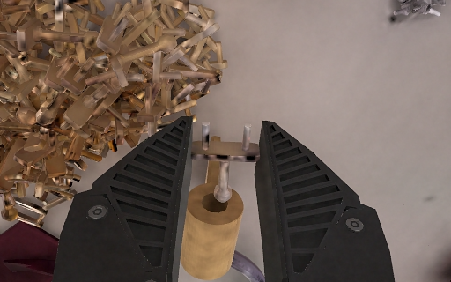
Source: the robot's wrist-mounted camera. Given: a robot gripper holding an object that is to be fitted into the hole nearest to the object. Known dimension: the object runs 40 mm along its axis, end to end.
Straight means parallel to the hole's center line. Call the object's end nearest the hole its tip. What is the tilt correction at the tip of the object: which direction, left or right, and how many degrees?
Left, 4°
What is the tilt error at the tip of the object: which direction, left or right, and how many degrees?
Right, 4°
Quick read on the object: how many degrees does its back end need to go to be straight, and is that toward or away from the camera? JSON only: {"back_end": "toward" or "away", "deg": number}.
{"back_end": "away", "deg": 4}
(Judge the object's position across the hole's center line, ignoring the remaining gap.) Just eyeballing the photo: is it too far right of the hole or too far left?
It's too far right.
